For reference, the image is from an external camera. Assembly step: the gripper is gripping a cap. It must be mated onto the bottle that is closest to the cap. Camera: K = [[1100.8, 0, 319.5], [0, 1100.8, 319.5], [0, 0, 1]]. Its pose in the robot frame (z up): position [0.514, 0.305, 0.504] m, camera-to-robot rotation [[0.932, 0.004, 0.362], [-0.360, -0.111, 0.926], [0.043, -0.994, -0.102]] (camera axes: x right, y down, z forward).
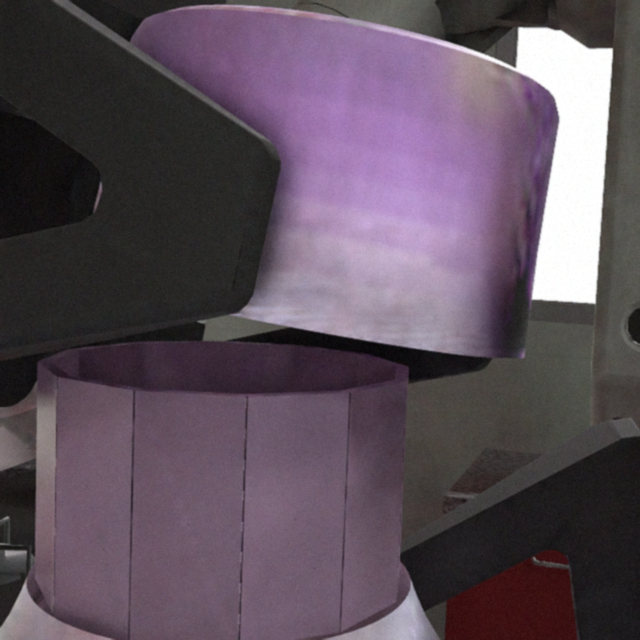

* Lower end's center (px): (301, 318)
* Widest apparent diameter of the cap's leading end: 453 px
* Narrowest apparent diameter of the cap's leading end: 20 px
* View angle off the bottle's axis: 82 degrees
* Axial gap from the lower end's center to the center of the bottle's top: 0.0061 m
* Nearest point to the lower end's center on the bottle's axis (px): (229, 310)
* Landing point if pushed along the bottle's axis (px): (299, 373)
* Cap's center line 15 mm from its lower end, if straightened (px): (307, 181)
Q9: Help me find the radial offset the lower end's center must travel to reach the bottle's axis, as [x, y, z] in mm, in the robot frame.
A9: [-5.9, 8.1, 0.0]
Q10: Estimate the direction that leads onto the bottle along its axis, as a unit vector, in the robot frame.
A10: [0.00, 0.00, -1.00]
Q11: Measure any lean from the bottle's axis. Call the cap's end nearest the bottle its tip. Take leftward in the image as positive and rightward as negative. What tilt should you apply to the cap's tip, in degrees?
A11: -8°
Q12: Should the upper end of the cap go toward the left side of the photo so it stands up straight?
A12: Yes
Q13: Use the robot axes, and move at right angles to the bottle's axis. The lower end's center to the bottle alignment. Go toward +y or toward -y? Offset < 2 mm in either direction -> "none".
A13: +y
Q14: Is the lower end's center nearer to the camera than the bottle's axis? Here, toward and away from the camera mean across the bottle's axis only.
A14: Yes
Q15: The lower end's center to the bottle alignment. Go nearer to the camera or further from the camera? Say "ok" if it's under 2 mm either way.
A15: Further
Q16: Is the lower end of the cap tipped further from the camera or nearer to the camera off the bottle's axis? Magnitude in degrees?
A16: 3 degrees nearer
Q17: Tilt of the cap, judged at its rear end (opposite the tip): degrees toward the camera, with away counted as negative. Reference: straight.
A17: -3°
